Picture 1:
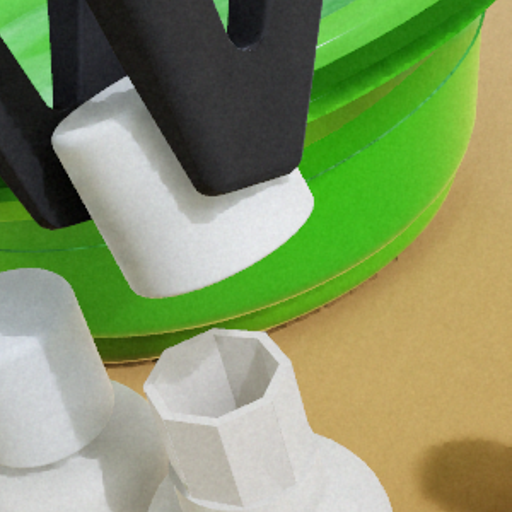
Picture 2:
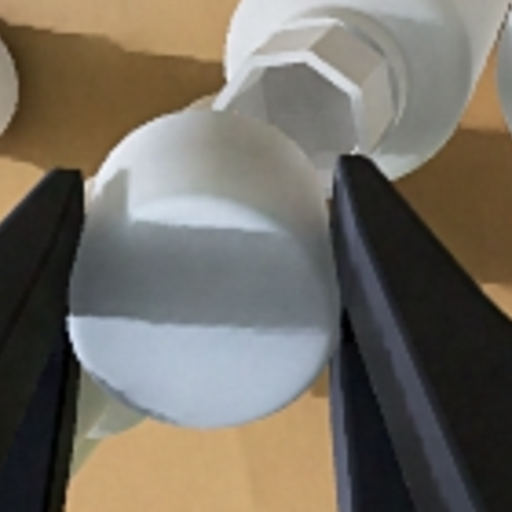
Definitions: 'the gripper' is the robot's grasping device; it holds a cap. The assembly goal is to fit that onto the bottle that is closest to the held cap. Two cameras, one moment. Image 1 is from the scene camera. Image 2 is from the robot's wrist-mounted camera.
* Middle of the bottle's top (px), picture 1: (214, 374)
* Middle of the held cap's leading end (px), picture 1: (220, 244)
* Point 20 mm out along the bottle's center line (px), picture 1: (176, 257)
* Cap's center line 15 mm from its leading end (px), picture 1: (165, 142)
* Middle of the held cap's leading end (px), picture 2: (208, 217)
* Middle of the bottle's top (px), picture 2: (290, 127)
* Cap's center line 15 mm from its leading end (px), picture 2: (205, 283)
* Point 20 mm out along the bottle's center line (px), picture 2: (239, 183)
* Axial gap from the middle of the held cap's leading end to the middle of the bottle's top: 19.4 mm
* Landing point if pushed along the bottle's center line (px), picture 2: (261, 160)
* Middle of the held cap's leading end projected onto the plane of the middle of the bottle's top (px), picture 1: (254, 359)
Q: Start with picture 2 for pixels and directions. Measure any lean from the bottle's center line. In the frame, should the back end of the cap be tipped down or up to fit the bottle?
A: up
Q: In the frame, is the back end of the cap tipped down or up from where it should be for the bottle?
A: down
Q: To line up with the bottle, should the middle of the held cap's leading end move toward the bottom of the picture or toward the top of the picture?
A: Up
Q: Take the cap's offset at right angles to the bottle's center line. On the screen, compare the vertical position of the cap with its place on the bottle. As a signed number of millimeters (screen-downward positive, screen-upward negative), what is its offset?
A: +4.5 mm
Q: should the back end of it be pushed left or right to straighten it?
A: left
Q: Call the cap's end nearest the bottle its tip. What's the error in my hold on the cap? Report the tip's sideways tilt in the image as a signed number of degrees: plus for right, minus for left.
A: -18°
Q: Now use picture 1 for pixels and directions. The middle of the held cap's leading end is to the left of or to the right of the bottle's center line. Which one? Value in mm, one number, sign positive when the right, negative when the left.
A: 5.7
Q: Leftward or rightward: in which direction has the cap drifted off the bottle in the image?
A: Rightward
